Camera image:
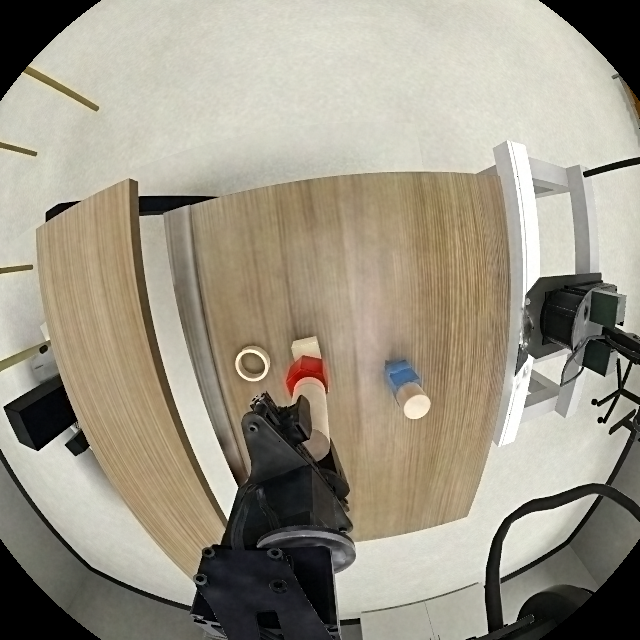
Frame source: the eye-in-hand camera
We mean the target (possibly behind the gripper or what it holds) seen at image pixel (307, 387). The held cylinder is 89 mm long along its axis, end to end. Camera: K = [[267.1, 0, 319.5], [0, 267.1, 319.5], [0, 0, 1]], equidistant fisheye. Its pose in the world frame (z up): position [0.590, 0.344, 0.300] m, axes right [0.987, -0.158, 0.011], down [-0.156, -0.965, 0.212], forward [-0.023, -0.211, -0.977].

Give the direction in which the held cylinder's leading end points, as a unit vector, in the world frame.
[-0.01, -0.06, -1.00]
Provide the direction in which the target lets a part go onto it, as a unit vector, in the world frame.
[0.00, 0.00, -1.00]
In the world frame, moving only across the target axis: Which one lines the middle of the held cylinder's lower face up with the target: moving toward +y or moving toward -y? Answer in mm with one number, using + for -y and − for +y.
0
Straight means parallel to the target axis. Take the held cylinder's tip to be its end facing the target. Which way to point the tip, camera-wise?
Toward the camera.
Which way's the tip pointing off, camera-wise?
Away from the camera.
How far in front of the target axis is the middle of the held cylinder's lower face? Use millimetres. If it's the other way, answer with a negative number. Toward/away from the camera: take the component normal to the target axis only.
0
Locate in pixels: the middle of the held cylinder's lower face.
(309, 391)
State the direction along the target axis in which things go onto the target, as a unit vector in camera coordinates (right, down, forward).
[-0.01, -0.21, 0.98]
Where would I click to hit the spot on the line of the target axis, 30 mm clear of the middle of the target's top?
(306, 403)
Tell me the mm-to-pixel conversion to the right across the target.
1.0
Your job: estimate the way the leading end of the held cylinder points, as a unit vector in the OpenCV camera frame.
[-0.01, -0.15, 0.99]
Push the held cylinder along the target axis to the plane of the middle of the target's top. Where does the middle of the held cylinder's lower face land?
(309, 387)
